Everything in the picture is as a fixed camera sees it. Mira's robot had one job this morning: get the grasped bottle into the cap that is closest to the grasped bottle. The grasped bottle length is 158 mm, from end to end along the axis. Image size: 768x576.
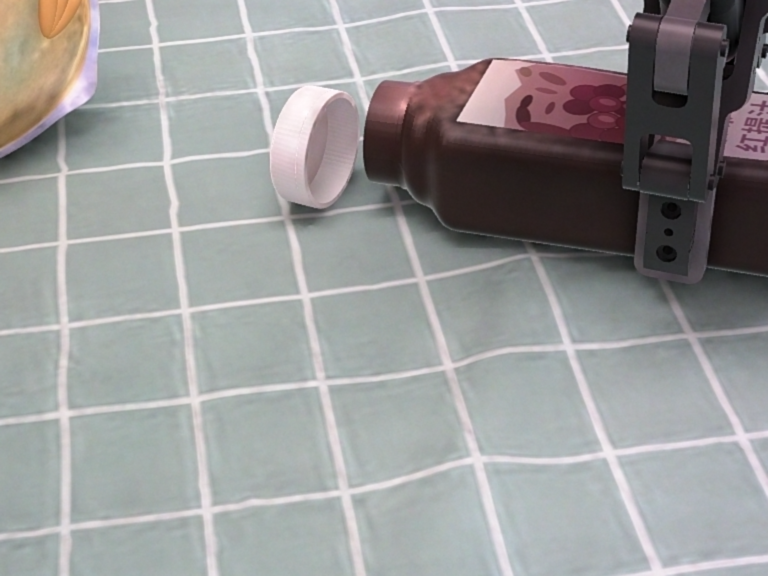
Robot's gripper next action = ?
Swing the grasped bottle's rear end 4.6° toward the bottom of the picture and 5.8° toward the viewer, pivoting on its leading end. Move the grasped bottle 10 mm toward the bottom of the picture and 10 mm toward the viewer. Then slide it straight in.
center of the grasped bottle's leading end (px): (380, 131)
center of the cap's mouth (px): (332, 150)
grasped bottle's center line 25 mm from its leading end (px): (449, 140)
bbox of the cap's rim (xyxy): [306, 97, 357, 202]
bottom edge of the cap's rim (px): (321, 203)
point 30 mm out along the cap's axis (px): (411, 168)
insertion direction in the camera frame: [-0.89, -0.23, 0.39]
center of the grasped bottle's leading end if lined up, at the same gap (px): (361, 157)
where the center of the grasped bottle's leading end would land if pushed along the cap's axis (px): (351, 124)
